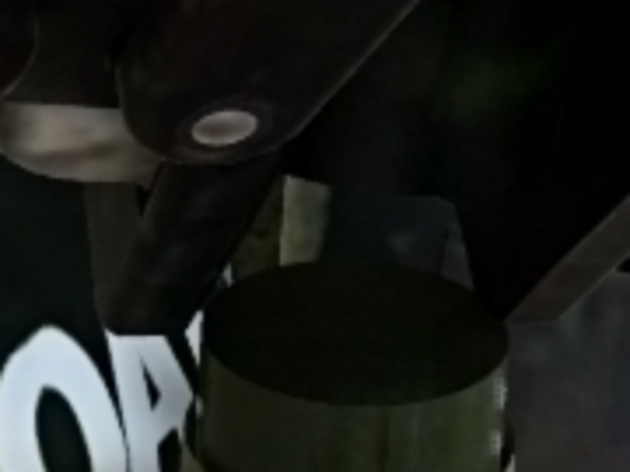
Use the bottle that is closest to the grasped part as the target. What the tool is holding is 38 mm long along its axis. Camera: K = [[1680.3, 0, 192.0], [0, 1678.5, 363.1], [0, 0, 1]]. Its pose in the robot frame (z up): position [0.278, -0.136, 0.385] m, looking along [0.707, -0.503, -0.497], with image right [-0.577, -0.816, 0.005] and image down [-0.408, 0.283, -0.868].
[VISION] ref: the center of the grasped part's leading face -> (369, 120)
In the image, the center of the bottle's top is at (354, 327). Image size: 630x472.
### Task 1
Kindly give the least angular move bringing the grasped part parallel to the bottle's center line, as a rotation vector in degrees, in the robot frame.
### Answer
[-4, 2, 0]
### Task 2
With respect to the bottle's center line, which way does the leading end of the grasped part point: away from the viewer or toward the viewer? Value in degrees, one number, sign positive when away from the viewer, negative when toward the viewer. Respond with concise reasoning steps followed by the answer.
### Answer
Leading end at (369, 120)
10 mm back along its center line: (386, 2)
If it were straight, that would be at (376, 2)
The difference has a component of 0.8 px away from the viewer
At about 3.86 px/mm, that's 0.8 / 3.86 = 0.2 mm
Its upper end leans asin(0.2 / 10) = 1° that way, so its leading end points toward the viewer
So: -1
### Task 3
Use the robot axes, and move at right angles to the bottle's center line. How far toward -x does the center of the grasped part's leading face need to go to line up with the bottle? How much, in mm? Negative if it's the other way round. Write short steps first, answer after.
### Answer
Move to the right ≈ -0.2 mm, along [-0.67, -0.75, 0.00]
Move away from the viewer ≈ 0.2 mm, along [0.75, -0.67, 0.00]
x: -0.2 × -0.67 + 0.2 × 0.75 = 0.3 mm
So: -0.3
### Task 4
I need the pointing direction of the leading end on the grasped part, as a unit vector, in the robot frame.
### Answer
[0.04, 0.08, -1.00]
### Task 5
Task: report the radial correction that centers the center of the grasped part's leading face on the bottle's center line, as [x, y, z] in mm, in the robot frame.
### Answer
[0.3, 0.0, 0.0]
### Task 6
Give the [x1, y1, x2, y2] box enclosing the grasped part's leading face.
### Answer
[184, 57, 554, 195]
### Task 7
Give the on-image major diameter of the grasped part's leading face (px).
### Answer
372
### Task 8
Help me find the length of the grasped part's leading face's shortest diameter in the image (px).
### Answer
129
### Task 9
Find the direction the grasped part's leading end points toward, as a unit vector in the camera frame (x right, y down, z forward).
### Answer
[-0.09, 0.87, 0.49]
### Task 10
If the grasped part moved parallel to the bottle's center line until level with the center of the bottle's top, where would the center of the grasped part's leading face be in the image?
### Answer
(356, 328)
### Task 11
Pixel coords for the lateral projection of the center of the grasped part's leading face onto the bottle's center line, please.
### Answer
(366, 119)
